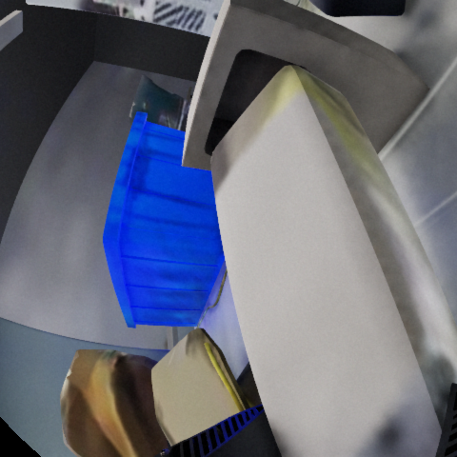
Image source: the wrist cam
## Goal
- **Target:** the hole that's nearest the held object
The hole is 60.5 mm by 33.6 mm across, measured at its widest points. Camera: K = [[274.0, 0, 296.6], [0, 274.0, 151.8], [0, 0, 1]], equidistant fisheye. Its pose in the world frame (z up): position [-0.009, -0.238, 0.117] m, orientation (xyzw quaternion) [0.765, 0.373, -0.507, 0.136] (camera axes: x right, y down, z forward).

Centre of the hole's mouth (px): (252, 115)
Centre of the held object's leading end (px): (271, 121)
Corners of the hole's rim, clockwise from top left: (239, 46), (315, 70), (263, 164), (202, 154)
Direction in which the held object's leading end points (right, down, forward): [-0.28, -0.78, 0.56]

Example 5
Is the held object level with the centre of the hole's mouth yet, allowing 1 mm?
No
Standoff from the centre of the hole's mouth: 10.2 mm
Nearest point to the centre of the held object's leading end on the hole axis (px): (254, 129)
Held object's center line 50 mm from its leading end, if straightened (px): (296, 226)
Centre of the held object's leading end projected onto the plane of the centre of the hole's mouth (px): (268, 106)

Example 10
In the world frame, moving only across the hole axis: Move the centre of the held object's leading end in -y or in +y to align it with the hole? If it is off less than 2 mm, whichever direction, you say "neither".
-y

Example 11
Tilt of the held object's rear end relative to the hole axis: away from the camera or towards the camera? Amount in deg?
Away, 7.6°

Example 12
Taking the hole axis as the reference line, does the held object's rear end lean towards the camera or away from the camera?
Away

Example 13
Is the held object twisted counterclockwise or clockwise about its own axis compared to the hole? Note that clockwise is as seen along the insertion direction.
Clockwise

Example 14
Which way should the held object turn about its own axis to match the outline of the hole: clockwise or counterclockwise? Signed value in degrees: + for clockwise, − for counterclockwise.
-14.3

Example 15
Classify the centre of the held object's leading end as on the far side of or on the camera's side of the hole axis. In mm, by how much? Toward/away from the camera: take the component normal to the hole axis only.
Camera's side, 3.1 mm

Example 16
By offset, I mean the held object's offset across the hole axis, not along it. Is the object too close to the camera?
Yes.

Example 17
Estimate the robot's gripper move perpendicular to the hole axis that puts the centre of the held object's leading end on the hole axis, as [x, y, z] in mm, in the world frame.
[0.0, -6.5, 5.2]

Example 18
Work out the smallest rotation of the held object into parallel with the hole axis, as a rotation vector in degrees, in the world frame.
[0, -7, 5]

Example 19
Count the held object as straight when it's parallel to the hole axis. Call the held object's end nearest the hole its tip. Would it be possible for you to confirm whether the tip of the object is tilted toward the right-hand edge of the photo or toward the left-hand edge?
It is tilted toward the left-hand edge.

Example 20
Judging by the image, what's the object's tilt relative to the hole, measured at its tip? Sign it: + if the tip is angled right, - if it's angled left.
-3.7°
